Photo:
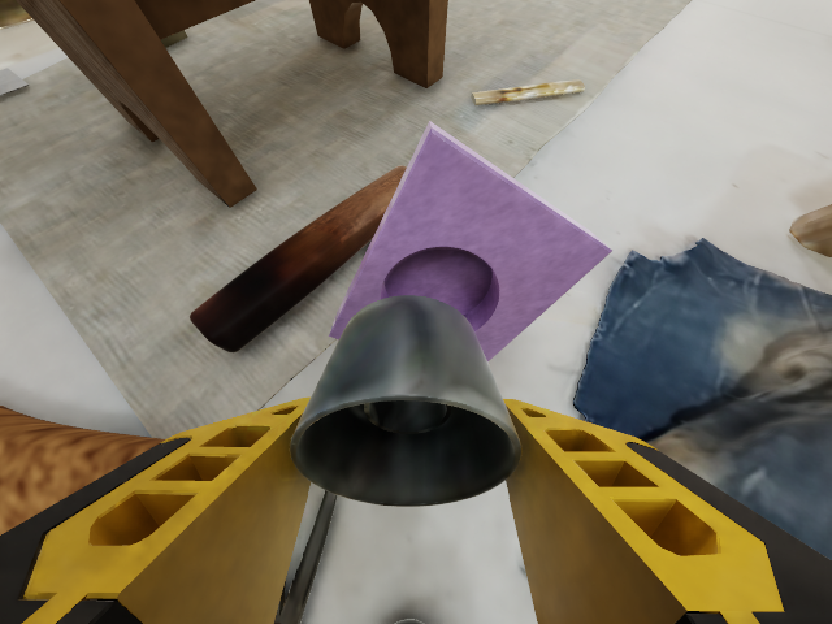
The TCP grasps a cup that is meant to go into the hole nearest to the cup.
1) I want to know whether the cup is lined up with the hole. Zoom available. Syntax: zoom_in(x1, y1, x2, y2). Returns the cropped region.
zoom_in(260, 180, 610, 530)
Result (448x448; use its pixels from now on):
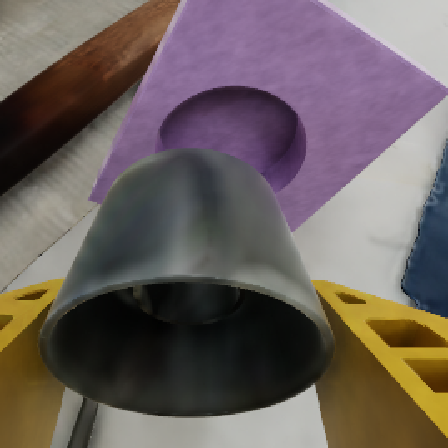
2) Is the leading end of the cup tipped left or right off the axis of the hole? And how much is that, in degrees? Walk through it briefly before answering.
Leading end at (191,215)
30 mm back along its center line: (189,304)
If it were straight, that would be at (188,308)
The difference has a component of 1.0 px right
At about 4.21 px/mm, that's 1.0 / 4.21 = 0.2 mm
Its back end leans asin(0.2 / 30) = 0° that way
=> 0°
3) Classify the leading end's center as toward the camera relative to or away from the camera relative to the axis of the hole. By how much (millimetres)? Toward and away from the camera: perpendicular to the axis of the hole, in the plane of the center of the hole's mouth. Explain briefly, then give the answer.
Leading end at (191,215), hole at (230,155)
Gap along the axis ≈ 34.3 mm
Pushed straight in, it lands at (193,148)
Its miss has a component of 7.9 px toward the camera
Scale that way ≈ 2.08 px/mm
Offset = 7.9 / 2.08 = 3.8 mm
=> toward, 3.8 mm
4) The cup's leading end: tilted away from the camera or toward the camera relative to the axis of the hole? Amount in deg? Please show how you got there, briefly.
If it were straight, the cup would be seen about 47° from end-on
It's seen about 45° from end-on
Its back end leans 47 - 45 = 2° toward the camera, so its leading end points away from the camera
=> away, 2°
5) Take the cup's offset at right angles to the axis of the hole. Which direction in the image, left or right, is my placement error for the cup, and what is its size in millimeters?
Left, 13.7 mm
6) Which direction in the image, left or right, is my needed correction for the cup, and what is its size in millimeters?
Right, 13.7 mm
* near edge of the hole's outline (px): (230,85)
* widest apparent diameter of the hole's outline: 153 px
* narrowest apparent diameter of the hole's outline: 120 px
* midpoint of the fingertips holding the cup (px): (190,293)
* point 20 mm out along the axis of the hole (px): (233,190)
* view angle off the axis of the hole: 38°
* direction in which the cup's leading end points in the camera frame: [0.00, -0.60, 0.80]
